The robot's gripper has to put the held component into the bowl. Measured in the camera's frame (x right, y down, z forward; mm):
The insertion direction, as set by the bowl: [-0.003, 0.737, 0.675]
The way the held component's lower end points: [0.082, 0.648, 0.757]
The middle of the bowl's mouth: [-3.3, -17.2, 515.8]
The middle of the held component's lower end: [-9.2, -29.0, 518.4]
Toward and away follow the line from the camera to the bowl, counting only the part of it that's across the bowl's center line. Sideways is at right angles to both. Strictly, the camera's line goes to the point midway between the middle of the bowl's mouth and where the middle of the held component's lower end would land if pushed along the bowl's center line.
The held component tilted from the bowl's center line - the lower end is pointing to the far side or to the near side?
Far side

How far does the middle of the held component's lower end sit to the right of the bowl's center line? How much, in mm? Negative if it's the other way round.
-5.7

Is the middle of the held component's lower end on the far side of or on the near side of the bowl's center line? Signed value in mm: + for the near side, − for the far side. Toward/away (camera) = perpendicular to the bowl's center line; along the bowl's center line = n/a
-10.0

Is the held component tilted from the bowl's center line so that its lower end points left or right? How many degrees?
5.0° right
